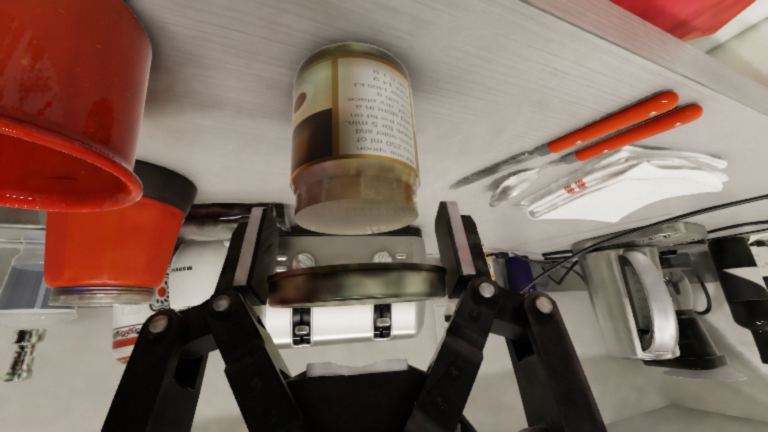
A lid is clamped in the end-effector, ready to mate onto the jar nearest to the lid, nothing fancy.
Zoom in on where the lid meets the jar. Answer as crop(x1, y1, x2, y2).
crop(160, 10, 520, 370)
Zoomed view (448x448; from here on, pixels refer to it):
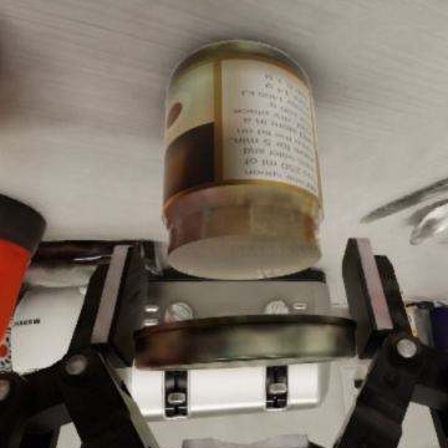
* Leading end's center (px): (247, 330)
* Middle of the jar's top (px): (245, 261)
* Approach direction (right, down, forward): [-0.06, -0.95, 0.30]
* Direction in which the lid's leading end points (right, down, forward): [-0.06, -0.96, 0.29]
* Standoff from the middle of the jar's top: 34.0 mm
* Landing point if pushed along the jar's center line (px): (244, 238)
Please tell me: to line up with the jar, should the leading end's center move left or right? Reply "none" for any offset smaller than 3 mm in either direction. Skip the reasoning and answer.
none
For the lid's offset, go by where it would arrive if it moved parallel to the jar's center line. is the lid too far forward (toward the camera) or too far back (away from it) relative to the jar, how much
too far forward, 29.1 mm
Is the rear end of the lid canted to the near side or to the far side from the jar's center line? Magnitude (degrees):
Far side, 1°
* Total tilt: 1°
